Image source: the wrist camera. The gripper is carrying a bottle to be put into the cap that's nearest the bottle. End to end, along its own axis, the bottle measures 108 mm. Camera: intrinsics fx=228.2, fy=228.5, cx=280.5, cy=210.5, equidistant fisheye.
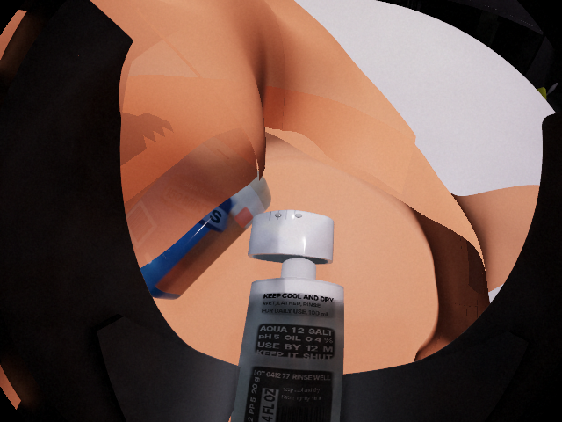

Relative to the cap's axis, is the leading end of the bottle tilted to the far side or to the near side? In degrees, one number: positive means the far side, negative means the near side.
16.8

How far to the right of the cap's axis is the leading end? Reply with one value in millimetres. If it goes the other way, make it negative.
5.3

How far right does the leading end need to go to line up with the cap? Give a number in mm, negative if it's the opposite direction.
-5.3

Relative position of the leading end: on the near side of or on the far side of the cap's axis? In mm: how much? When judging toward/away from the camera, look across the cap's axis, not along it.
Can't tell exactly from this view: somewhere between 7.0 mm to the near side and 6.0 mm to the far side. A closer look or another angle would help.

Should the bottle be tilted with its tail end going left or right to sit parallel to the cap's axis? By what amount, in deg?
left, 0.3°
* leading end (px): (299, 266)
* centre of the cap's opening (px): (289, 259)
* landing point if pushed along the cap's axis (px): (299, 259)
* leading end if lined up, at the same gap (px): (288, 265)
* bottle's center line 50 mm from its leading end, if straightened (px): (289, 360)
